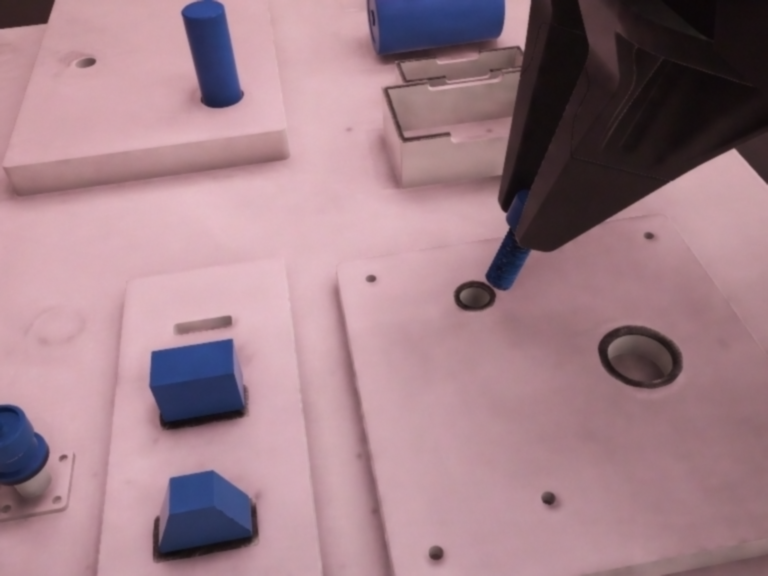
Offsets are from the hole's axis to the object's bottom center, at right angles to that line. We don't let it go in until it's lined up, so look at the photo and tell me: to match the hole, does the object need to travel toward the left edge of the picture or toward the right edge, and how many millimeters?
Toward the left edge, 6.4 mm
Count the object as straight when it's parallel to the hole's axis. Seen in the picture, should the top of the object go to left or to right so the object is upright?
left
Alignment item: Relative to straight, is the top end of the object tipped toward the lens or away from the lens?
The top end is tipped 9.0° away from the lens.
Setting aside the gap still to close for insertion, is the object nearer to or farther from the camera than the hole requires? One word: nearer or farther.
nearer
